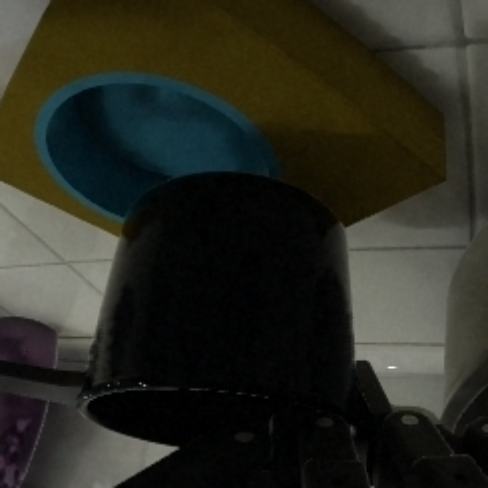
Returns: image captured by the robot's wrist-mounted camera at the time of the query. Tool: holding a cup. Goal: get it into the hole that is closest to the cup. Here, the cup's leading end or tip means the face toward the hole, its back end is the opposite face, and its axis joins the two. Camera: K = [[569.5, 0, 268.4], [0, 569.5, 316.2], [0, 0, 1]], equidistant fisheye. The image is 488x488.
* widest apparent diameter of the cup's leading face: 217 px
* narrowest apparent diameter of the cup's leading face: 117 px
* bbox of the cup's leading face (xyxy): [128, 166, 344, 285]
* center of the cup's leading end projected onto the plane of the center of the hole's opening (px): (245, 193)
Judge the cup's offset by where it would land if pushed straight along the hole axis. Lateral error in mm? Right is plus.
31.0 mm
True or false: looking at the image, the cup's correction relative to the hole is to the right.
False
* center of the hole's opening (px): (154, 167)
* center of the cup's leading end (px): (235, 235)
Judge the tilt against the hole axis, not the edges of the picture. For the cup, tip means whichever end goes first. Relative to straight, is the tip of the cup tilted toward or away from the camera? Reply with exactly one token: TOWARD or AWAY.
AWAY
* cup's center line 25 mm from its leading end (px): (228, 307)
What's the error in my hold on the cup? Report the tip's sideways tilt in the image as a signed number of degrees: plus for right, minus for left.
-5°
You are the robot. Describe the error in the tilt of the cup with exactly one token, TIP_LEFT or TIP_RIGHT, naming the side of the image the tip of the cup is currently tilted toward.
TIP_LEFT
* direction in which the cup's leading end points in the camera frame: [0.06, -0.91, 0.41]
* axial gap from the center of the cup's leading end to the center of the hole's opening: 16.6 mm
